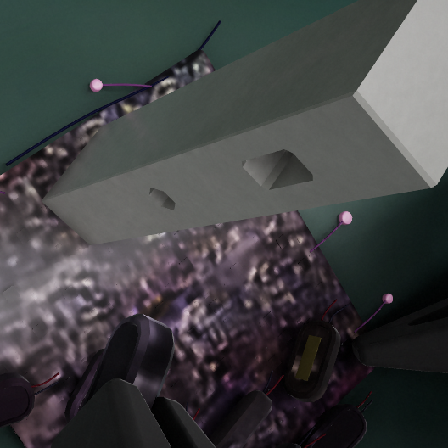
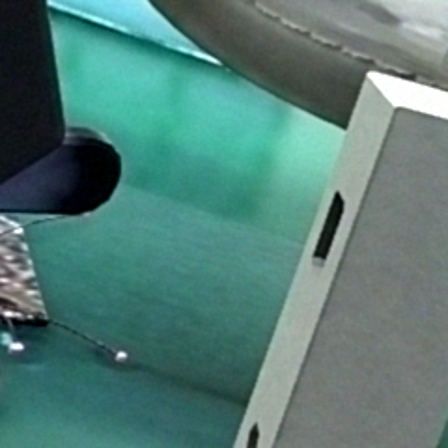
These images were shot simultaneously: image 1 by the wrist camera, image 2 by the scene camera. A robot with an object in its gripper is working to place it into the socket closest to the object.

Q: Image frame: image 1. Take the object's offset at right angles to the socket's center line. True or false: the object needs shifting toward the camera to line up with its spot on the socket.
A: False
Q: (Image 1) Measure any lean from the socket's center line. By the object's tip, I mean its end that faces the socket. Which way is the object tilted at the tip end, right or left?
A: Left
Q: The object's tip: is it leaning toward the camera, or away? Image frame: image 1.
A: toward
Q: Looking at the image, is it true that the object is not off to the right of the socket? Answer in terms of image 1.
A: Yes
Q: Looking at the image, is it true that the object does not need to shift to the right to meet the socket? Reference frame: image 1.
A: No
